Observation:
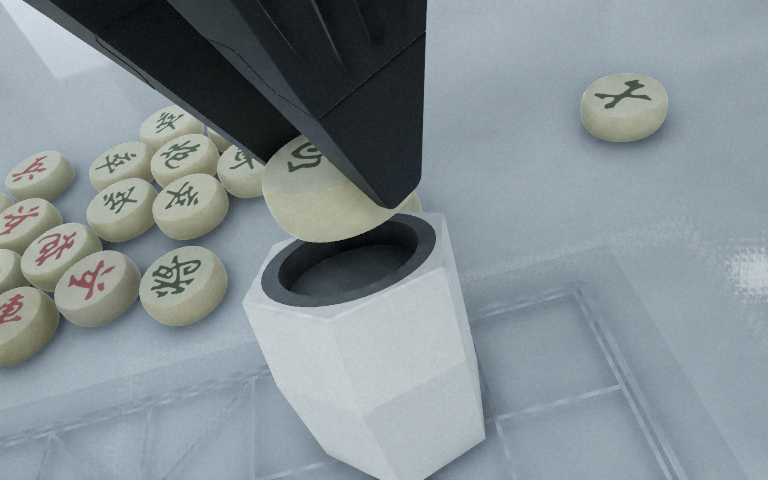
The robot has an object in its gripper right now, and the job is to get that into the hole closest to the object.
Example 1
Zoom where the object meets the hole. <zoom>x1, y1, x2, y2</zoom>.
<zoom>190, 70, 530, 410</zoom>
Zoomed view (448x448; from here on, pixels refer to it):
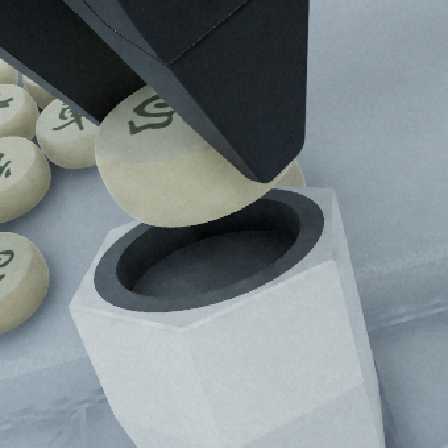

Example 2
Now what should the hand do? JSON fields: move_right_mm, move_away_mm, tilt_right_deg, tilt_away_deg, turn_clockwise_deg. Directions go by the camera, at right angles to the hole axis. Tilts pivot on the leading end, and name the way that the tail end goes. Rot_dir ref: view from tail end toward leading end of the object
{"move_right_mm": -4.3, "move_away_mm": 3.5, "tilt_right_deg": 5, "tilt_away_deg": 9, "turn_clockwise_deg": 0}

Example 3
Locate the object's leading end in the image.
[208, 169]

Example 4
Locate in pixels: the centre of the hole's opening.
[207, 243]

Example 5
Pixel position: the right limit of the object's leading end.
[296, 135]

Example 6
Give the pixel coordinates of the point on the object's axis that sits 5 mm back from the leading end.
[199, 146]

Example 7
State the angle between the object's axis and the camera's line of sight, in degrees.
60

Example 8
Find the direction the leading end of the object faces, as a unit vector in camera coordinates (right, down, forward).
[0.29, 0.76, 0.58]

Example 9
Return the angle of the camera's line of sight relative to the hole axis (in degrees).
64

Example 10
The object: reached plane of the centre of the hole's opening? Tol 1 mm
no

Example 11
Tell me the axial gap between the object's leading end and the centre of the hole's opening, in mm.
16

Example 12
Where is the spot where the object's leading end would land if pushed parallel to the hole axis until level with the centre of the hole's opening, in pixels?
[230, 244]
